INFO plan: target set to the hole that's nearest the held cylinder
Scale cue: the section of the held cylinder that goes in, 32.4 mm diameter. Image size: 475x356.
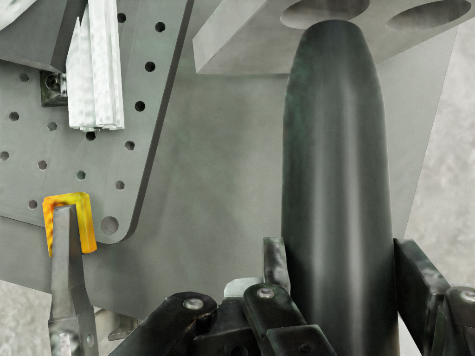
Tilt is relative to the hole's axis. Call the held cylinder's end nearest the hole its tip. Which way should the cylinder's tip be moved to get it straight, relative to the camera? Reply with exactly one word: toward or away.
toward
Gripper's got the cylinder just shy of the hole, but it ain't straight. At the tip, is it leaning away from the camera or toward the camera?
Away
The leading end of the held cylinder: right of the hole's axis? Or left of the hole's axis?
Right
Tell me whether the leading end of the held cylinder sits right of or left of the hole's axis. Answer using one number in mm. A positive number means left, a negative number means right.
-1.6
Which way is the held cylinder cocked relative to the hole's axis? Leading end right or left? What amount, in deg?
Right, 5°
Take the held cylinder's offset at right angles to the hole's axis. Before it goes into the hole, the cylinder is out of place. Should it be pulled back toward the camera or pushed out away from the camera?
Pulled back
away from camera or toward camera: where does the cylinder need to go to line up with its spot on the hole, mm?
toward camera, 5.0 mm
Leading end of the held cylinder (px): [331, 35]
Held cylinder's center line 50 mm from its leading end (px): [333, 149]
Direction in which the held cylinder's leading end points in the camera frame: [0.04, -0.95, 0.30]
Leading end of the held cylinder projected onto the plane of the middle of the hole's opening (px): [328, 15]
